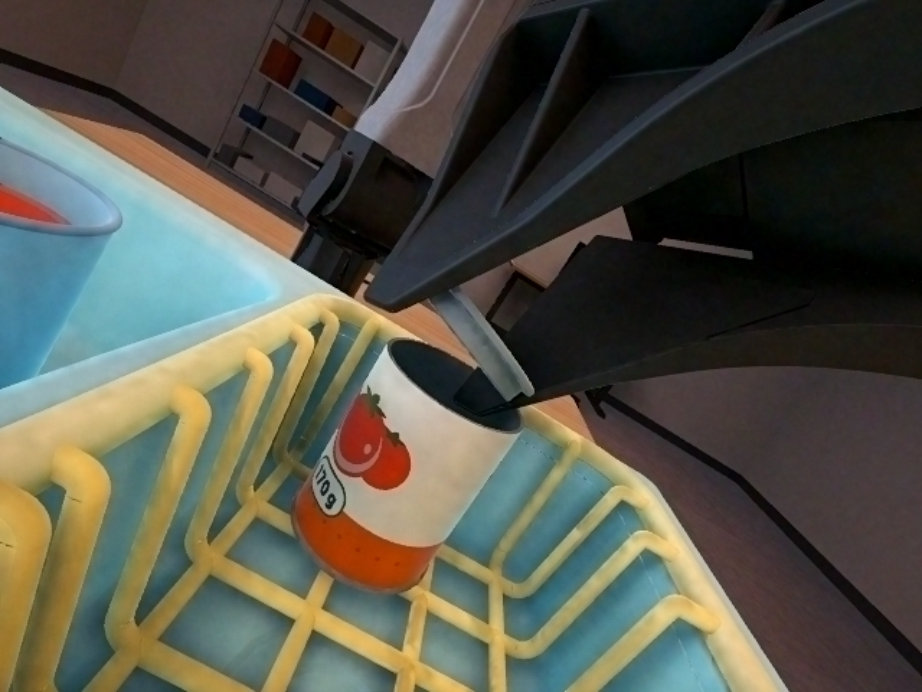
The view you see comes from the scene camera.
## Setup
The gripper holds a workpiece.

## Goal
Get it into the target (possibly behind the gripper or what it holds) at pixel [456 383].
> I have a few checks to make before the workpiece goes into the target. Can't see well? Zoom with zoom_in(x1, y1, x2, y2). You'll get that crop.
zoom_in(240, 140, 600, 500)
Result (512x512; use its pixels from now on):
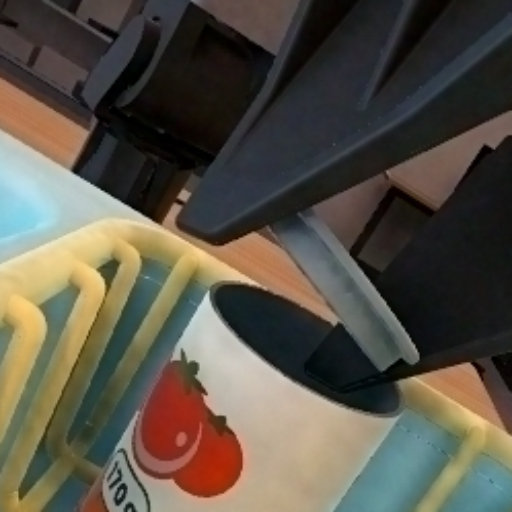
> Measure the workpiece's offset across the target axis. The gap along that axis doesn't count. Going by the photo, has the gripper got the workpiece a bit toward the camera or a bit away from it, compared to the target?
A bit toward the camera, 4.2 mm.
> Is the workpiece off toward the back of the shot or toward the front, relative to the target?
Toward the front
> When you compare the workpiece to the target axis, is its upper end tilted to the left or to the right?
right
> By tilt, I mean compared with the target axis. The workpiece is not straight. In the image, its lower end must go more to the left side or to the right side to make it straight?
right
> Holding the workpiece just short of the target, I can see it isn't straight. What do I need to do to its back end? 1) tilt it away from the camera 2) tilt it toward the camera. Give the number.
2
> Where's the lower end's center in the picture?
[312, 284]
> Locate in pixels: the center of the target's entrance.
[308, 345]
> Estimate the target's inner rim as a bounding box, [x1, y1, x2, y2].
[213, 285, 398, 414]
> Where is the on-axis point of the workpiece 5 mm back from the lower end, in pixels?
[333, 268]
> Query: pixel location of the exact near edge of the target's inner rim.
[290, 378]
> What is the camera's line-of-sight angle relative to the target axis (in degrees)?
73.0°
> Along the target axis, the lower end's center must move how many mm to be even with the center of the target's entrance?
11.7 mm
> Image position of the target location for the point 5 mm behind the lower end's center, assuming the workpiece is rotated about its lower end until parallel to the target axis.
[326, 262]
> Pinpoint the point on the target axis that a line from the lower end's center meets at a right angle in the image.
[340, 296]
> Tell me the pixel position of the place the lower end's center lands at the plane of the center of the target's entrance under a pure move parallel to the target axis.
[279, 335]
